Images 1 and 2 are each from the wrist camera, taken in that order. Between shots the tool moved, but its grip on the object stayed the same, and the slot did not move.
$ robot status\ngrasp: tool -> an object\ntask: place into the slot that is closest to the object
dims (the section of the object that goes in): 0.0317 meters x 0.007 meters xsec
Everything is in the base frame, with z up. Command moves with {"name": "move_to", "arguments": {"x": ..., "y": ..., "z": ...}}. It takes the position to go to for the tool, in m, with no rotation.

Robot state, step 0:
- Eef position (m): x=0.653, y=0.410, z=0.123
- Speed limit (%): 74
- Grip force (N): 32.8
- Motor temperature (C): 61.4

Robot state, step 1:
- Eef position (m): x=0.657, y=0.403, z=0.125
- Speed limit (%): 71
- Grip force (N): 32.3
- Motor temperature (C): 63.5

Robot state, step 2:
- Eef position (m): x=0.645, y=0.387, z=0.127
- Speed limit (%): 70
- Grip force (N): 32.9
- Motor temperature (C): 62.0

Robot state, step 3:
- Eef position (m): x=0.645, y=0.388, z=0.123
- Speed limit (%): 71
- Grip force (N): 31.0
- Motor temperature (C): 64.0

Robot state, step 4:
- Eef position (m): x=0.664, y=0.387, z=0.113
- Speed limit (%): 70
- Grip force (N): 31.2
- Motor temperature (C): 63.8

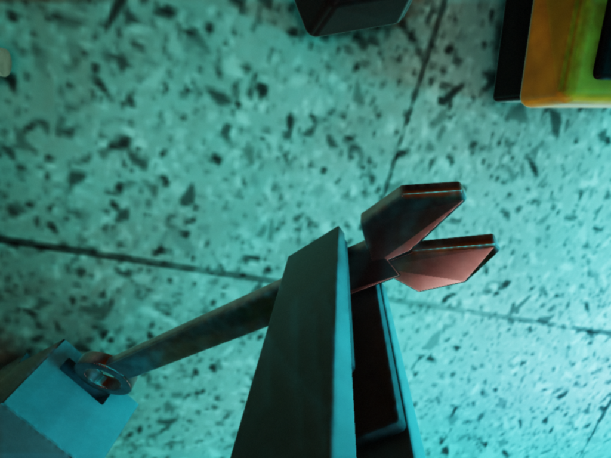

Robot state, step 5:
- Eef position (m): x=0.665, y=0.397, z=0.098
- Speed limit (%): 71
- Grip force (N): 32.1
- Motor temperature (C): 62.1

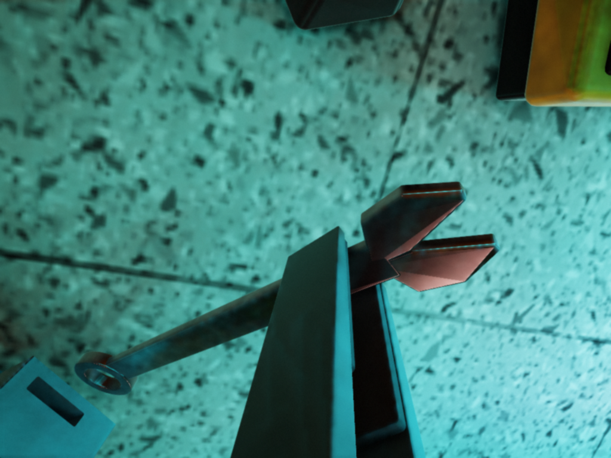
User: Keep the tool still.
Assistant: {"name": "move_to", "arguments": {"x": 0.665, "y": 0.397, "z": 0.098}}
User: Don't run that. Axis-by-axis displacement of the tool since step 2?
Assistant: x=0.020, y=0.010, z=-0.029
